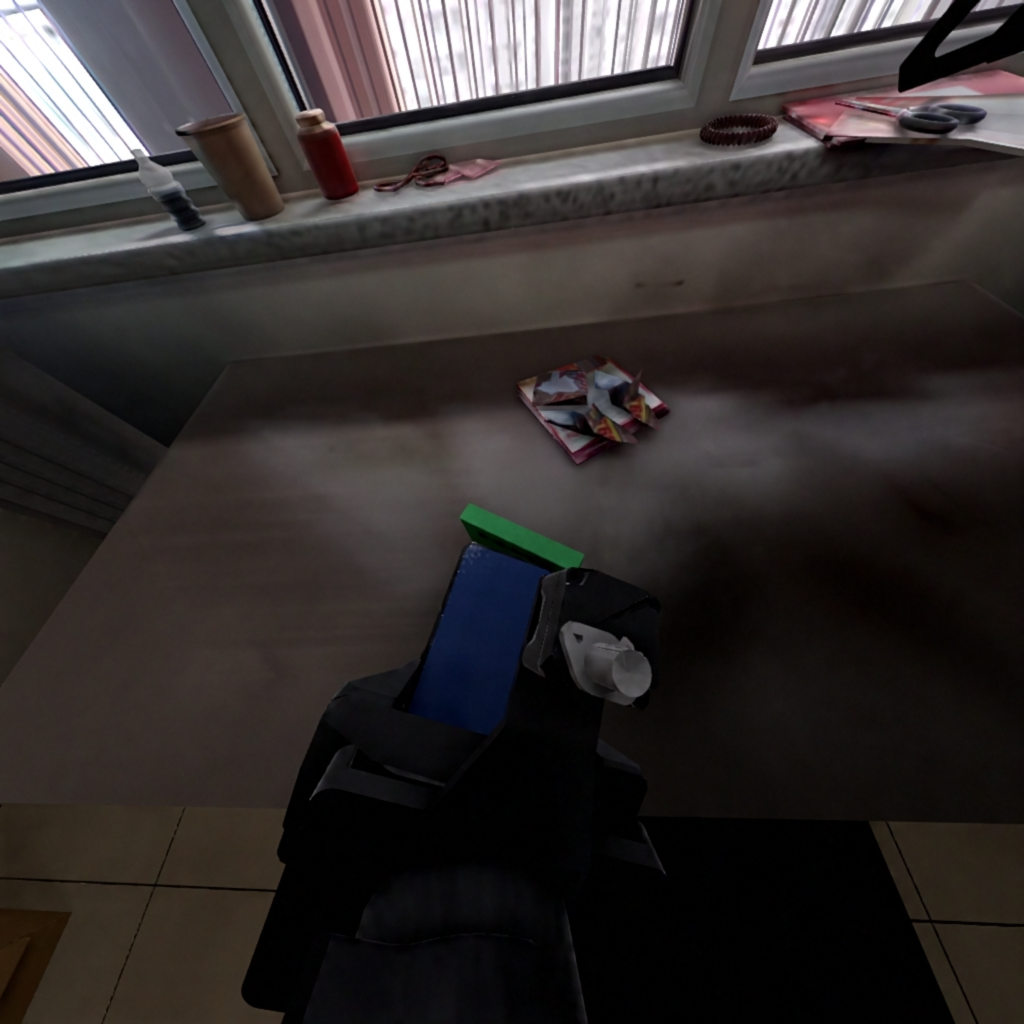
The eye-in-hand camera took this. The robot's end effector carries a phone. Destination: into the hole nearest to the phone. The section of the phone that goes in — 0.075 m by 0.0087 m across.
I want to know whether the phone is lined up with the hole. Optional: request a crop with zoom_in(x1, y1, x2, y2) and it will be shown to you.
zoom_in(330, 440, 680, 790)
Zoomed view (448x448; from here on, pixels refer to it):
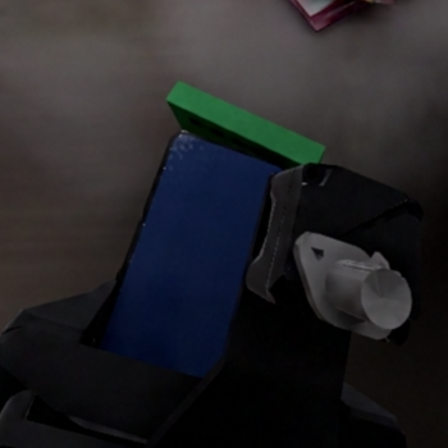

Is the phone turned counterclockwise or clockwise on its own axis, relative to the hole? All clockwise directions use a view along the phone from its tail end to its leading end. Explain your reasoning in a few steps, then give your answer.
Across its leading end, its midline runs from (180, 130) to (284, 167)
Matched to the hole, that would run from (181, 138) to (288, 159)
So it's rolled about 20° clockwise
Final answer: Clockwise

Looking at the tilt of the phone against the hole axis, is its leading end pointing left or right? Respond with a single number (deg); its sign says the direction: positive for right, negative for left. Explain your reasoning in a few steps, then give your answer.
Leading end at (233, 149)
50 mm back along its center line: (210, 233)
If it were straight, that would be at (189, 226)
The difference has a component of 21.5 px right
At about 1.87 px/mm, that's 21.5 / 1.87 = 11.5 mm
Its tail end leans asin(11.5 / 50) = 13° that way, so its leading end points left
Final answer: -13

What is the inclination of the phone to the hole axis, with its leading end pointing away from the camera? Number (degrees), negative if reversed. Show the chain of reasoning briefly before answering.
If it were straight, the phone would be seen about 75° from end-on
It's seen about 65° from end-on
Its tail end leans 75 - 65 = 10° toward the camera, so its leading end points away from the camera
Final answer: 10

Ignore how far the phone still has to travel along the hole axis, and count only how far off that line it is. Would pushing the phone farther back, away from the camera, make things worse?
No

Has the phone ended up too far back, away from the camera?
No
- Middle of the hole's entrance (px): (237, 142)
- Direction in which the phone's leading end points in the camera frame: [0.24, -0.81, 0.54]
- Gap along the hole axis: 11.8 mm
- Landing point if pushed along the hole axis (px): (242, 132)
